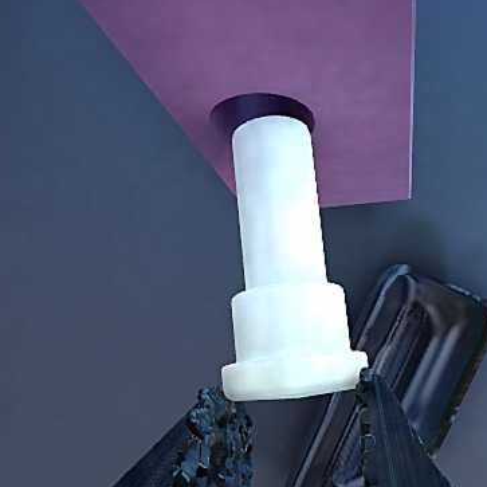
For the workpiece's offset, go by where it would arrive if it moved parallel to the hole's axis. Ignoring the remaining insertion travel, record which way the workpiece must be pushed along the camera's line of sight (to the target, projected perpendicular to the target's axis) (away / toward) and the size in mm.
Away, 2.2 mm
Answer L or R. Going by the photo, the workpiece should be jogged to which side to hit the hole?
L
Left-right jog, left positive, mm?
1.7 mm
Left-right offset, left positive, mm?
-1.7 mm
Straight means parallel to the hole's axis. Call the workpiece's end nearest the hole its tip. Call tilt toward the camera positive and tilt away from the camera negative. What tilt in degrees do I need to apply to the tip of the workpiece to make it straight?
-2°
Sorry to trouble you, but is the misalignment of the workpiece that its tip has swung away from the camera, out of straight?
No
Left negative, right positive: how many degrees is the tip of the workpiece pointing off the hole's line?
-5°
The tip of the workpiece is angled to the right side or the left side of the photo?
It is angled to the left side.
